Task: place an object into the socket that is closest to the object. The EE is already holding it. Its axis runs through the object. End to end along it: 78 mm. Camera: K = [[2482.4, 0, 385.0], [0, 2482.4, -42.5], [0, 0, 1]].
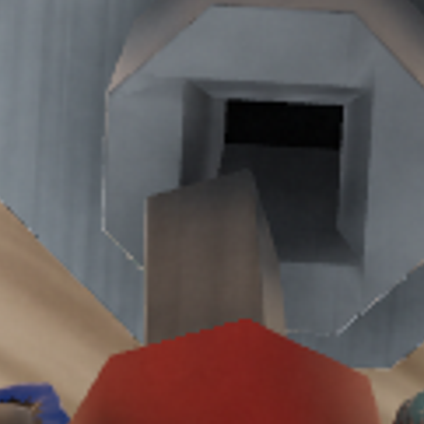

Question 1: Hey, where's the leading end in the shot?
(211,218)
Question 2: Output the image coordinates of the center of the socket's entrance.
(274,172)
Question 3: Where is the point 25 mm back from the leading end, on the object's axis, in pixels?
(220,393)
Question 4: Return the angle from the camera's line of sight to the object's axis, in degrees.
25.0 deg
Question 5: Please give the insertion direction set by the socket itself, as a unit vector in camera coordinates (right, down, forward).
[0.00, -0.24, 0.97]
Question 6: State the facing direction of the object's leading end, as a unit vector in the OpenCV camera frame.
[-0.09, -0.33, 0.94]
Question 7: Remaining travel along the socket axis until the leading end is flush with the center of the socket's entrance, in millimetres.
1.0 mm
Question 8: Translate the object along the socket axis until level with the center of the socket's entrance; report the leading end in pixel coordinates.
(212,213)
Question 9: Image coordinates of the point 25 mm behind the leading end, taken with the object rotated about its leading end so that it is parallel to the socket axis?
(183,359)
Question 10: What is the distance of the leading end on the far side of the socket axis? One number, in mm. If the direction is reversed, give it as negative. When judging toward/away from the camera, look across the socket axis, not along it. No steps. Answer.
3.8
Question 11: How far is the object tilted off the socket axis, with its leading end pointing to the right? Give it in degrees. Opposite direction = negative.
-5.8
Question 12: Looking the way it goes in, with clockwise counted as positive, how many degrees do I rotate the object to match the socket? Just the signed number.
+18.2
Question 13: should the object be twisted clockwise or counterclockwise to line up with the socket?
clockwise
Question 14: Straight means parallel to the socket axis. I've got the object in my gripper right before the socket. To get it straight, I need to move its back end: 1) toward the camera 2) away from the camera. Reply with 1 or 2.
1
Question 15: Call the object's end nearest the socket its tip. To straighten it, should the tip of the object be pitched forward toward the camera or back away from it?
The tip should be pitched back away from the camera.
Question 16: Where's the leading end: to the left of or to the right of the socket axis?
left
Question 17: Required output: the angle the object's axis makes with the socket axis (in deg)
7.3 deg
